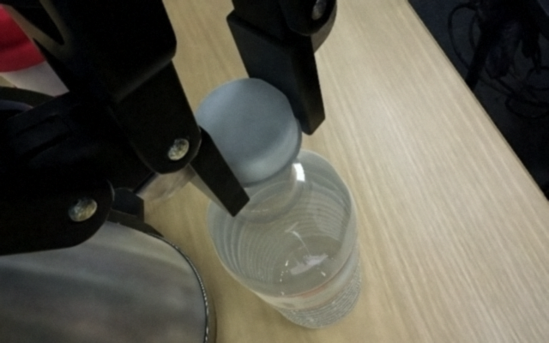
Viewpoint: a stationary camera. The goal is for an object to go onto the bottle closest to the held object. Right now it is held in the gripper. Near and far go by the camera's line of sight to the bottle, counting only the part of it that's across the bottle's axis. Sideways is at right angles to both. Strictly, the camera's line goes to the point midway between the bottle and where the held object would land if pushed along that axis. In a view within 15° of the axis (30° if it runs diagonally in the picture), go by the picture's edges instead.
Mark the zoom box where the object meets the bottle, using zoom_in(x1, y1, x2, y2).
zoom_in(160, 70, 380, 290)
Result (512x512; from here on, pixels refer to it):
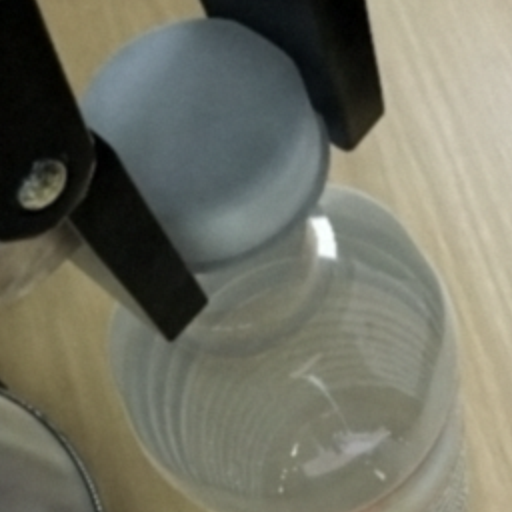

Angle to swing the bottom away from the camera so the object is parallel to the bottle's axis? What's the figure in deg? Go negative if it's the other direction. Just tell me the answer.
0.6

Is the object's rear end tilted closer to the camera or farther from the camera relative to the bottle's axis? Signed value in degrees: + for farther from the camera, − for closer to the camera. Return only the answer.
0.6

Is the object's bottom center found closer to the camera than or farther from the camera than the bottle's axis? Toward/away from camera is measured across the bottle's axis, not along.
closer

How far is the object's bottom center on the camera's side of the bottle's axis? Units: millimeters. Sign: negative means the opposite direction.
3.6

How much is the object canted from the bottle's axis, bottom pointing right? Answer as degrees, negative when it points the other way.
0.2

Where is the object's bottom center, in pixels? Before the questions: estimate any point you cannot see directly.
(211, 165)

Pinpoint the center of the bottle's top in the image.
(231, 249)

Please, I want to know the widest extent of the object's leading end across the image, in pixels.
240 px

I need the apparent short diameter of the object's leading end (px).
199 px

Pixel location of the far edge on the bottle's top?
(198, 185)

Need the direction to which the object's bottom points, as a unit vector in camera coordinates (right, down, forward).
[0.20, 0.44, 0.88]

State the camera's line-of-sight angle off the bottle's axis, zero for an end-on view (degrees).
28.4 degrees

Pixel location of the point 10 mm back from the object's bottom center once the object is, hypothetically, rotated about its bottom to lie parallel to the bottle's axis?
(190, 121)

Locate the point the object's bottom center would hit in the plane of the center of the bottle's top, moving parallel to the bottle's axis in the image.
(258, 259)
